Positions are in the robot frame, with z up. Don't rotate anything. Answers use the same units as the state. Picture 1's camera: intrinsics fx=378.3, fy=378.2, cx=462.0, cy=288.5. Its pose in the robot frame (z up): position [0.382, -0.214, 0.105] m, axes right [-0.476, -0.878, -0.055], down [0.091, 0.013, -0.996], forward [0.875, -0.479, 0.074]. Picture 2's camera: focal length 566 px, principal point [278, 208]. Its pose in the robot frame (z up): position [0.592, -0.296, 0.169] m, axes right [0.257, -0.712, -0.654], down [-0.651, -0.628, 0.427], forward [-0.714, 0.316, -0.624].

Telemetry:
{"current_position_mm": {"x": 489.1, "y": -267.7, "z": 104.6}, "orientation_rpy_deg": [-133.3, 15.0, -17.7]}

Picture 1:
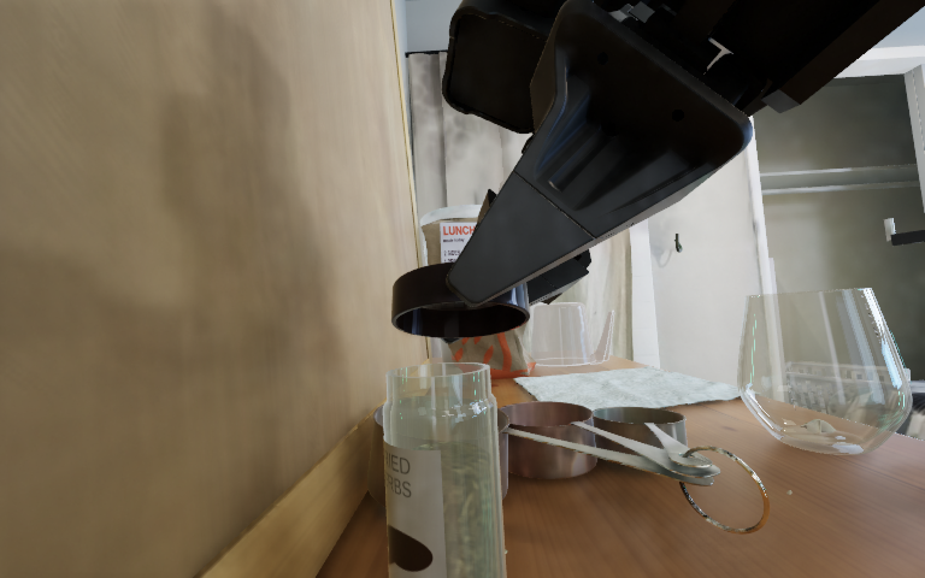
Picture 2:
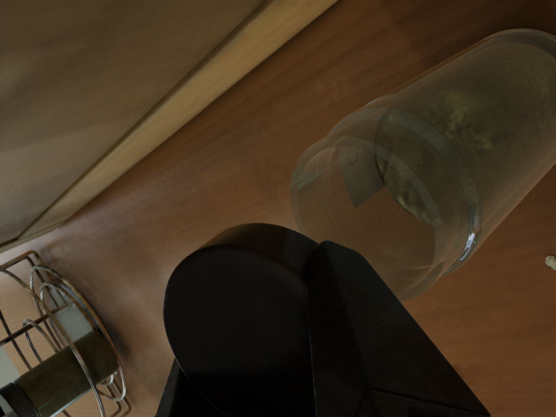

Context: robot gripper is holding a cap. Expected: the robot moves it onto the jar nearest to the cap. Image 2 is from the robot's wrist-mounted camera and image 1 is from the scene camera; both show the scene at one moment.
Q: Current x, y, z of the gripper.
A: {"x": 489.1, "y": -267.7, "z": 104.6}
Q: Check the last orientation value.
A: [-133.3, 15.0, -17.7]
